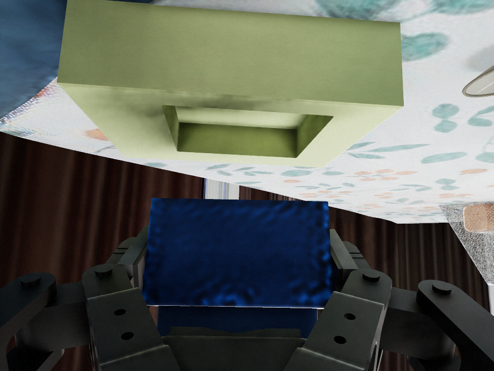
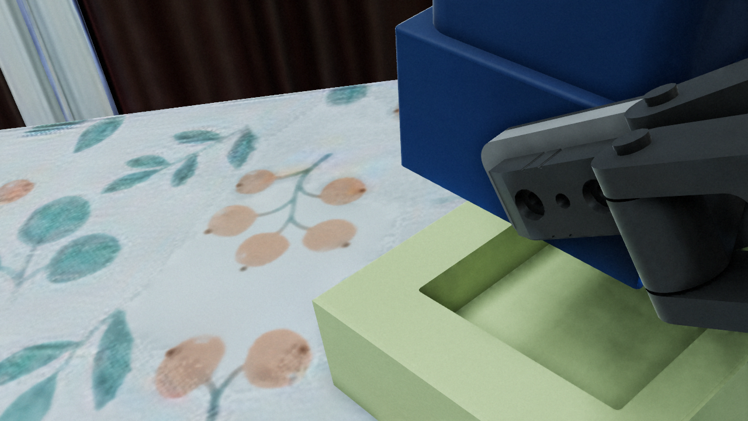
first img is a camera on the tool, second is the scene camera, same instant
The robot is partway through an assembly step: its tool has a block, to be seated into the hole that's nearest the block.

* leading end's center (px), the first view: (240, 220)
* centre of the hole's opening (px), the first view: (242, 136)
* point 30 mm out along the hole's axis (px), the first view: (240, 202)
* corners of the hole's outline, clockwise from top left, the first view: (161, 104), (334, 116), (296, 158), (177, 151)
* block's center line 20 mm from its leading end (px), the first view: (239, 267)
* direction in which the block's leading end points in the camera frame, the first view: [0.02, -0.95, 0.32]
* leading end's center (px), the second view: (589, 154)
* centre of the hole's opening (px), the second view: (589, 278)
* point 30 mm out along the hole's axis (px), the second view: (588, 181)
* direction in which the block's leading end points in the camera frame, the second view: [0.06, 0.76, 0.64]
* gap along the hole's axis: 38.0 mm
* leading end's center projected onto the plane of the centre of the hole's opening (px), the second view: (590, 279)
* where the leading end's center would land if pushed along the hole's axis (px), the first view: (243, 136)

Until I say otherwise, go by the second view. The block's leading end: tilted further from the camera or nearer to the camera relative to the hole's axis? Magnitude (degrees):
5° further

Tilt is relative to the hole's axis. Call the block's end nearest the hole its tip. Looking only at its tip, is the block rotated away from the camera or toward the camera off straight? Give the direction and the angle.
Away from the camera, 5°

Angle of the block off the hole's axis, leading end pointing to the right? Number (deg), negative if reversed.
-7

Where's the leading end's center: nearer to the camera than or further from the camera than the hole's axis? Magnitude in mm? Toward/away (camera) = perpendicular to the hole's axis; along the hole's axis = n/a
0.6 mm nearer

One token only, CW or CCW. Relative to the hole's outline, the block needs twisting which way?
CW

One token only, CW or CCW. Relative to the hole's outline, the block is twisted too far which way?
CCW
